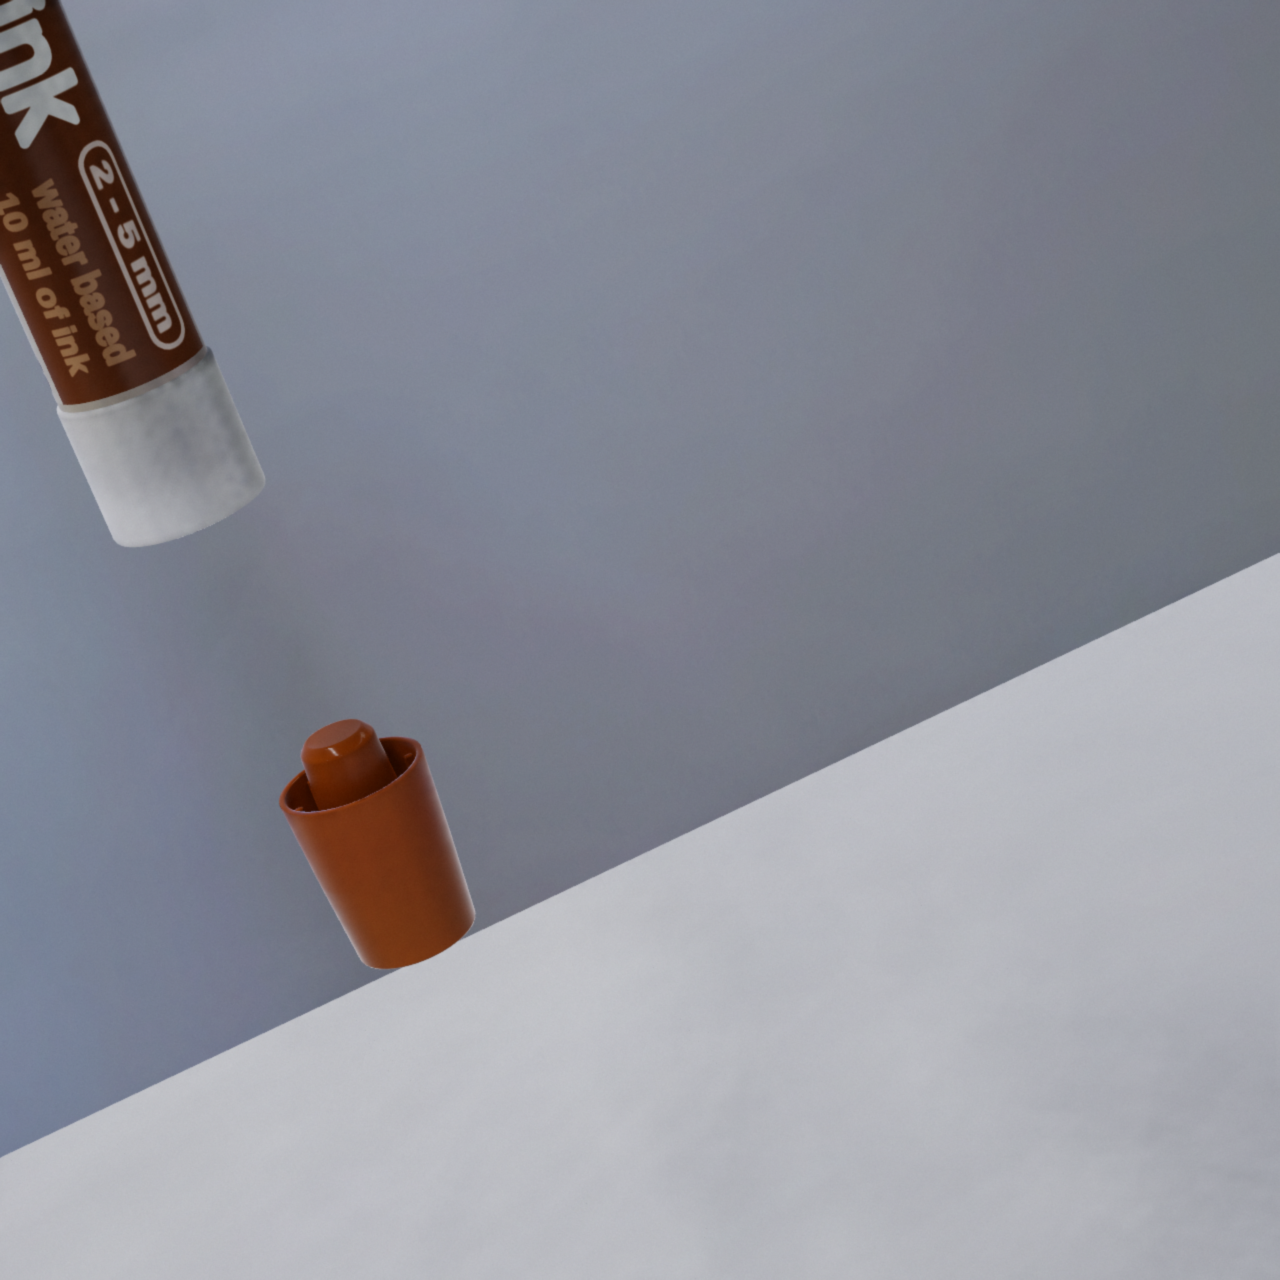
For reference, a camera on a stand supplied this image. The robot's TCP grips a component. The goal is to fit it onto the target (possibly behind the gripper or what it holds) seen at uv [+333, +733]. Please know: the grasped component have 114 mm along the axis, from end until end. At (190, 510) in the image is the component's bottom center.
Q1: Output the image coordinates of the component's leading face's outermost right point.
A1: (266, 479)

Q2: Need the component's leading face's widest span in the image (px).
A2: 164 px

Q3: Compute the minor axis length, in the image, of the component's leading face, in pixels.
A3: 45 px

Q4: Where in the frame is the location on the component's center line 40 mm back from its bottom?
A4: (44, 172)

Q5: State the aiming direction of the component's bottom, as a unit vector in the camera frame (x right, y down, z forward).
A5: [0.32, 0.87, 0.37]

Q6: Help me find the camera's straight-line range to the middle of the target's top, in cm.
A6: 31.6 cm

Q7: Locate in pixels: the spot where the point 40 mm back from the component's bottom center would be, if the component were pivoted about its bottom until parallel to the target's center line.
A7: (44, 171)

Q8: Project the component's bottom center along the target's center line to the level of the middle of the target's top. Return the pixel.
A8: (300, 764)

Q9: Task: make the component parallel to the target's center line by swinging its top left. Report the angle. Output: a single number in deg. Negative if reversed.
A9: 0

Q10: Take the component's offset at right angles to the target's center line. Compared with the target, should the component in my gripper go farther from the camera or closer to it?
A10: It should go farther from the camera.

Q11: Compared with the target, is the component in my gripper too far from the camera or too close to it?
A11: It's too close to the camera.

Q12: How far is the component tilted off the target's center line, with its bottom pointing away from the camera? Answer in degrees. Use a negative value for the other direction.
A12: +1

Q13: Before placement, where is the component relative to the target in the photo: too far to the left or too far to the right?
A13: It's too far to the left.
